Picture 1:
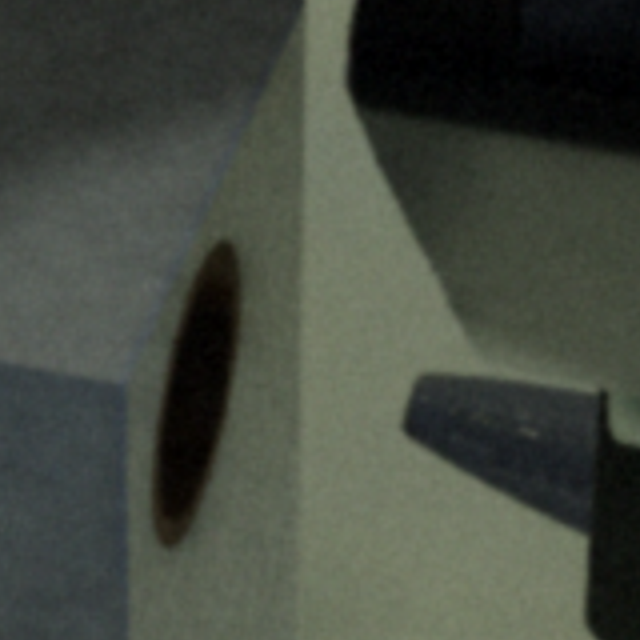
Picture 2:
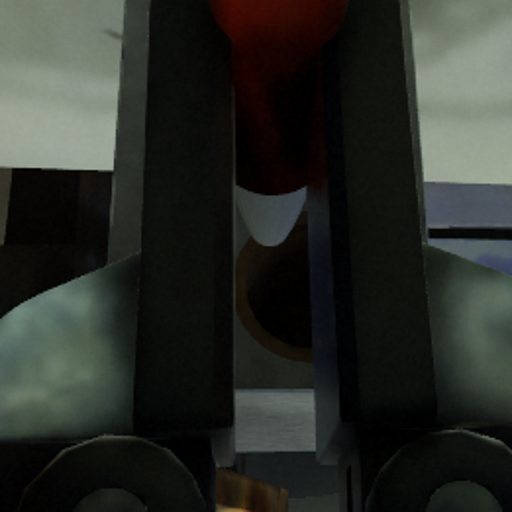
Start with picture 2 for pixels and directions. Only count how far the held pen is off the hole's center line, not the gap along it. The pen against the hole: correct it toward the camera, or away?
toward the camera
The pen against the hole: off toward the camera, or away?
away
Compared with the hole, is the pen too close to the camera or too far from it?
Too far
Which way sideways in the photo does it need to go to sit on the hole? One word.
right
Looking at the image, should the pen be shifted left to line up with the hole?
No
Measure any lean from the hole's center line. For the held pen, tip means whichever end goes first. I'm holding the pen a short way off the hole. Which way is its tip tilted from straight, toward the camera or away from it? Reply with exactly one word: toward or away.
toward
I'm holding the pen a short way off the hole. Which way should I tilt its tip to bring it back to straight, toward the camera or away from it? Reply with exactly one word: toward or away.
away
